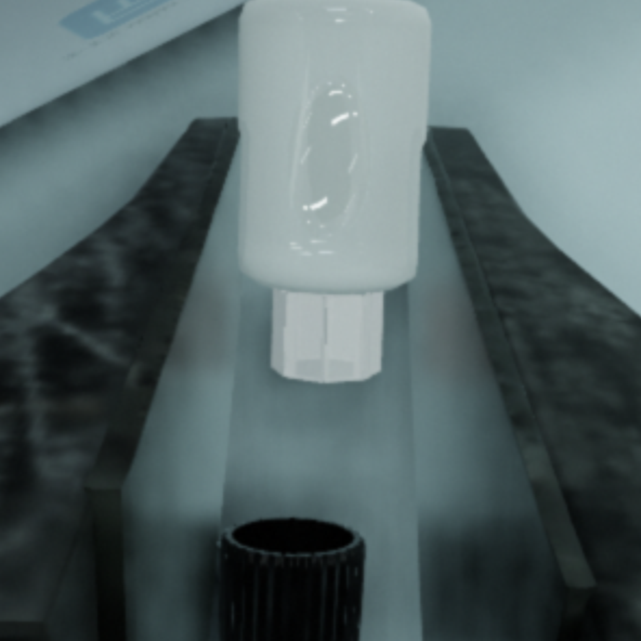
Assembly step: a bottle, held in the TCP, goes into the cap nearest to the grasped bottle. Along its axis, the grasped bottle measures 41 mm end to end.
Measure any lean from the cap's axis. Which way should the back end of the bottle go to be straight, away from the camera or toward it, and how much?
Away from the camera, 6 degrees.

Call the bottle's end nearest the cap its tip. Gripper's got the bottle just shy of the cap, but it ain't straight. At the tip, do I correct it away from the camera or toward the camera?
Toward

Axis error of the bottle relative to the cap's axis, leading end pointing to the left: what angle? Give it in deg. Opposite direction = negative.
-1

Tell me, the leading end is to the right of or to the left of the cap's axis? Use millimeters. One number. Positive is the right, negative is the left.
3

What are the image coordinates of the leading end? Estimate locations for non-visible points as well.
(326, 368)

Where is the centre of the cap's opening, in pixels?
(293, 535)

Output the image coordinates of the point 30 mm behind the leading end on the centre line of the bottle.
(333, 100)

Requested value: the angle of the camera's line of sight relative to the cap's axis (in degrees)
74°

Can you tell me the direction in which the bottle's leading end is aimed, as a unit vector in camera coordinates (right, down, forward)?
[-0.03, 0.99, 0.11]

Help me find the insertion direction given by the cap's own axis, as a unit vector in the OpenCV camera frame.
[-0.04, 1.00, 0.00]

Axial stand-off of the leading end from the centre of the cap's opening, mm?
19 mm

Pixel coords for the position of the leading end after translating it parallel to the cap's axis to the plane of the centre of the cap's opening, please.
(319, 536)
